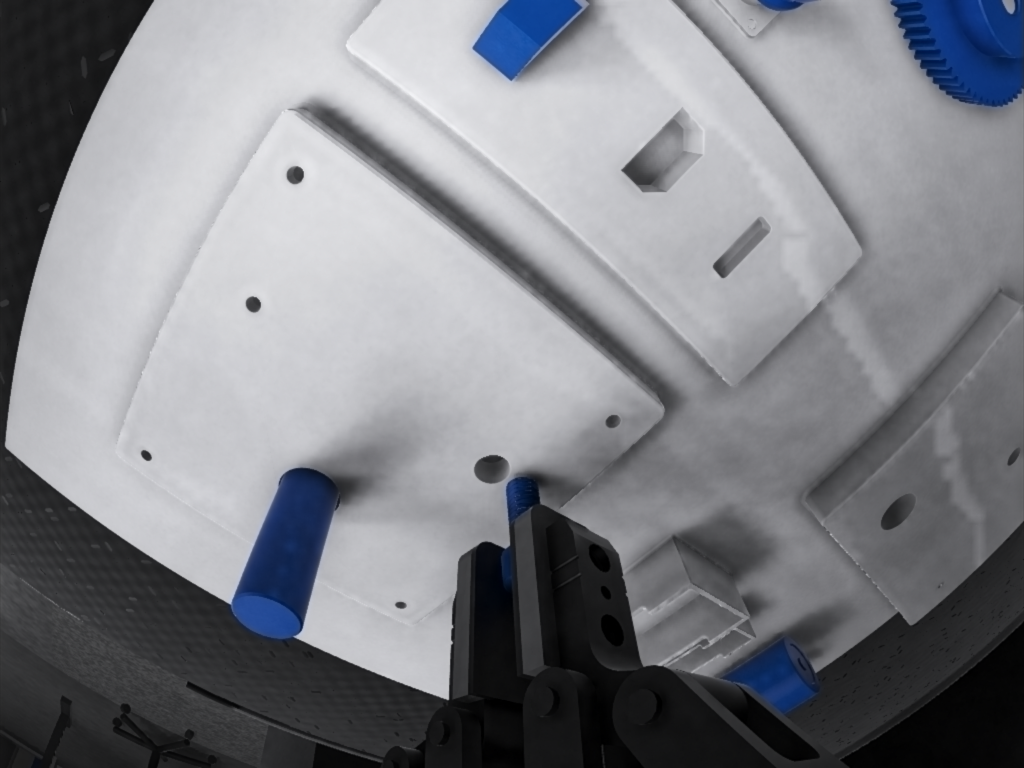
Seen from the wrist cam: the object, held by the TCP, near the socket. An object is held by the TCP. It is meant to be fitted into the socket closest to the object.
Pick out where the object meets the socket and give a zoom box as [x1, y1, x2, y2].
[460, 420, 590, 550]
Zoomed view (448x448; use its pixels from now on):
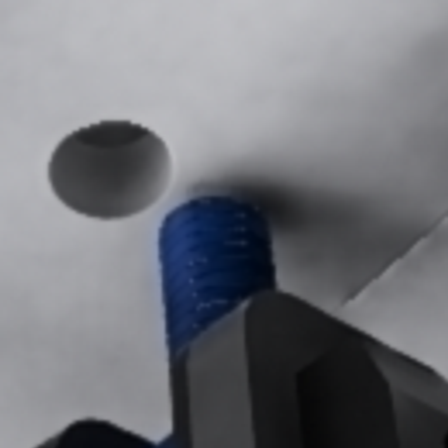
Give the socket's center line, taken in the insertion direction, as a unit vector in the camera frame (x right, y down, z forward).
[-0.07, -0.48, 0.88]
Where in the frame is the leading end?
(213, 228)
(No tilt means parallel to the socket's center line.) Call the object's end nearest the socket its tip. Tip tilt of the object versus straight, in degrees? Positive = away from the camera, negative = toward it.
-11°
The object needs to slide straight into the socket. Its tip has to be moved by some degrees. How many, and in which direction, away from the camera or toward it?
11 degrees, away from the camera.
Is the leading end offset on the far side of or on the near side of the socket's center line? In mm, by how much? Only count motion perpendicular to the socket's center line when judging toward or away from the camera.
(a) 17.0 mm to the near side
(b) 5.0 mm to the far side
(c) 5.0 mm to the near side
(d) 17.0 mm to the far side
b
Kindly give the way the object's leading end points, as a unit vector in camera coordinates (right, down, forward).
[-0.07, -0.64, 0.77]
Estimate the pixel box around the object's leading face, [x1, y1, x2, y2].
[157, 192, 269, 262]
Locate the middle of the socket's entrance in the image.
(111, 171)
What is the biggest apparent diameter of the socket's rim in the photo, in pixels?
123
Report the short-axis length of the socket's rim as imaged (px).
95
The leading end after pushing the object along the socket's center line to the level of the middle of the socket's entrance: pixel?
(211, 215)
